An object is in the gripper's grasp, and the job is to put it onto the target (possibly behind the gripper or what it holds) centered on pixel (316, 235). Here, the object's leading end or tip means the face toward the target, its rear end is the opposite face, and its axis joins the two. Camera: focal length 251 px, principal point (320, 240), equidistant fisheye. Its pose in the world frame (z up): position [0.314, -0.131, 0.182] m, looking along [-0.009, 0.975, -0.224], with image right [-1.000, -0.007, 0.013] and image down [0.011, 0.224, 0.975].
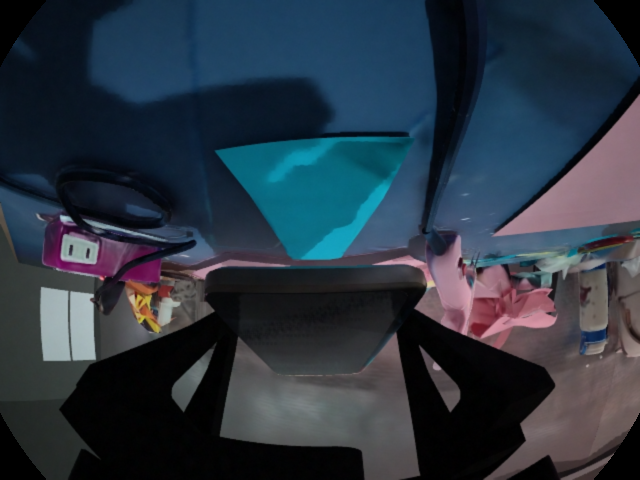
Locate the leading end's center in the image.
(317, 341)
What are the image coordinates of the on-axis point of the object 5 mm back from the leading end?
(317, 349)
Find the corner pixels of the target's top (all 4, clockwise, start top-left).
(211, 144), (418, 141), (343, 259), (291, 259)
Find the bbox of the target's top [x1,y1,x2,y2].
[211, 141, 418, 259]
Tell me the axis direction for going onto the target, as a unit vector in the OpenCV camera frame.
[-0.01, -0.97, 0.22]
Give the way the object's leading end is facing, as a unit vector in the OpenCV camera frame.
[-0.02, -0.77, 0.64]
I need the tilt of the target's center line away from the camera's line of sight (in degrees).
76°
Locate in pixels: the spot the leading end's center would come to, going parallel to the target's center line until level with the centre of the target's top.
(316, 235)
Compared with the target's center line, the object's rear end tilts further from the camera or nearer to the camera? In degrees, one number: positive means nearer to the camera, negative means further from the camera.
27
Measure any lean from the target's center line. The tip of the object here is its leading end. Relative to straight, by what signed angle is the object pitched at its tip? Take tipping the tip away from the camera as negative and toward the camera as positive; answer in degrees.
-27°
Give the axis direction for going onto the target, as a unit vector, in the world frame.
[0.00, 0.00, -1.00]
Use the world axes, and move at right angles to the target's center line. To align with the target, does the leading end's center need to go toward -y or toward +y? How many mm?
Hard to tell from this view: probably between 9.0 mm -y and 2.0 mm +y. I'd look again from closer, or from another side.
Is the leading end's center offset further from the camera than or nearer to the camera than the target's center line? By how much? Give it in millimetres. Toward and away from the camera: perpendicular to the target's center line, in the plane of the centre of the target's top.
Hard to tell from this view: probably between 9.0 mm nearer and 3.0 mm further. A closer look or another angle would help.
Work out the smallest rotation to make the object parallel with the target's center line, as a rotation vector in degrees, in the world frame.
[-27, 1, 0]
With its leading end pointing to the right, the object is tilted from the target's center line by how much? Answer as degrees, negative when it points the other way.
0
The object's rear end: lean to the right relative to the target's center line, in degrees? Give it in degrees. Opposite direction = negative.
0
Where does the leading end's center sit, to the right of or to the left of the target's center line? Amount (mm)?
Left, 0.1 mm
